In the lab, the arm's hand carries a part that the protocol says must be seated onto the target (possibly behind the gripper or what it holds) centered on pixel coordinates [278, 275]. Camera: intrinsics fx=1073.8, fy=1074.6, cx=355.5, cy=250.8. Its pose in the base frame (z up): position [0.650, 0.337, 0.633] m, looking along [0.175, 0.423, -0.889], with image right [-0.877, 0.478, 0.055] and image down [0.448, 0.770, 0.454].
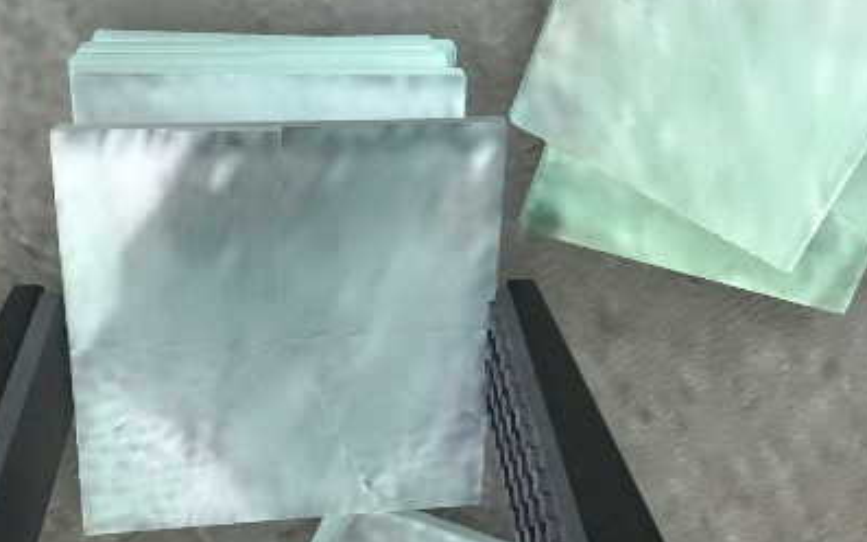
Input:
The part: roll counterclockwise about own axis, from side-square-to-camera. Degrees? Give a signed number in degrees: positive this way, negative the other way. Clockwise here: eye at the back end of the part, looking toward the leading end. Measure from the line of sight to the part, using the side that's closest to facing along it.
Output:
2.9

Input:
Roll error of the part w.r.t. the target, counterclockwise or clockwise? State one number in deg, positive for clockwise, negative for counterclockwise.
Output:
0.1

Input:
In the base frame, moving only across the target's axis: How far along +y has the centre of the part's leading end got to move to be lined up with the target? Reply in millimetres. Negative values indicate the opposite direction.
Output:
-0.4

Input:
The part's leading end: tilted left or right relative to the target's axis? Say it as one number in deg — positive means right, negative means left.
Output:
0.9

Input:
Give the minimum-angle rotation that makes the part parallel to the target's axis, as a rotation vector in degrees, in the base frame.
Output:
[-4, 2, 0]

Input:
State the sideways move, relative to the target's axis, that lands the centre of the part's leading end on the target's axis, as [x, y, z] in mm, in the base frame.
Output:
[0.6, -0.4, 0.0]

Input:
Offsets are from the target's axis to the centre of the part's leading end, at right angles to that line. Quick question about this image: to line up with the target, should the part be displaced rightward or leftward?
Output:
It should be displaced leftward.

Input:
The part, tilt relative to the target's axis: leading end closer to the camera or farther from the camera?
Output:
farther

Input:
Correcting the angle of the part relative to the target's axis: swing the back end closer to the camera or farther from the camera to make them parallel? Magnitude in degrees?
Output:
farther, 4.6°

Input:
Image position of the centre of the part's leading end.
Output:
(282, 332)

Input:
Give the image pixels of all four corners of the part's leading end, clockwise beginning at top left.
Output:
(50, 114), (505, 117), (476, 512), (88, 516)

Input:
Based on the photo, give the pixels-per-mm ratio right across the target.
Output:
5.9

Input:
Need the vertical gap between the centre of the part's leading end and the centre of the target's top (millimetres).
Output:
18.5 mm

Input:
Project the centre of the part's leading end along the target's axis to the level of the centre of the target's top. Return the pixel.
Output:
(282, 275)
